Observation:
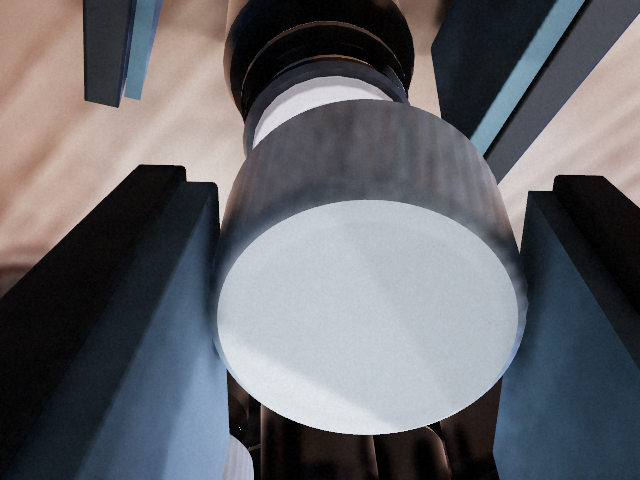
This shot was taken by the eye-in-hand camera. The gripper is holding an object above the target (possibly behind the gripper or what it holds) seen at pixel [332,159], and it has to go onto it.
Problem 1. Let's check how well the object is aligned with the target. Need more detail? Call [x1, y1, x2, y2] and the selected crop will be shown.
[170, 0, 560, 390]
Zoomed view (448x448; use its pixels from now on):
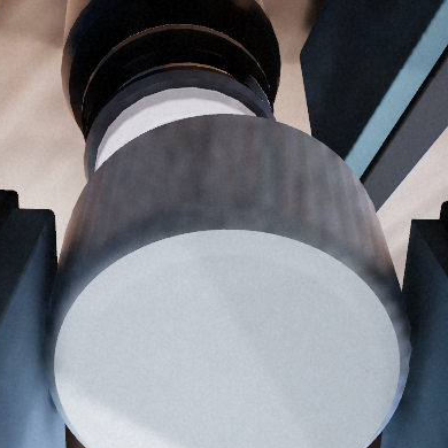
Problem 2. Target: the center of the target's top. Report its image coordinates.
(186, 182)
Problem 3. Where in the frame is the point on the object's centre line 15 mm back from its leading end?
(225, 369)
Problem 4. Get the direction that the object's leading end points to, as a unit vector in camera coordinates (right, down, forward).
[0.03, -0.54, 0.84]
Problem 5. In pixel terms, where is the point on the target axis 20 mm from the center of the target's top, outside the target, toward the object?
(207, 324)
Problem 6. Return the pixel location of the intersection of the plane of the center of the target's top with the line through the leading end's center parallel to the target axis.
(212, 206)
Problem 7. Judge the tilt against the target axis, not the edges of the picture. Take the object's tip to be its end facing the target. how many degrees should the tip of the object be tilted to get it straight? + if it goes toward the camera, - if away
+6°
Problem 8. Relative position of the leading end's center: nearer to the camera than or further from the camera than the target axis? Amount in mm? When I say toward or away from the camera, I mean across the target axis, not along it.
Further, 3.1 mm
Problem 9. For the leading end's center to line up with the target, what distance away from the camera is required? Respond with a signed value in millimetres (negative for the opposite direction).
-3.1
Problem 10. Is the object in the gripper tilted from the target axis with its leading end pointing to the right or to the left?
Right
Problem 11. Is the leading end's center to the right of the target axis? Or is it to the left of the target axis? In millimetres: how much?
Right, 2.0 mm
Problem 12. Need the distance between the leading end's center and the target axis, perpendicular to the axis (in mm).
3.6 mm
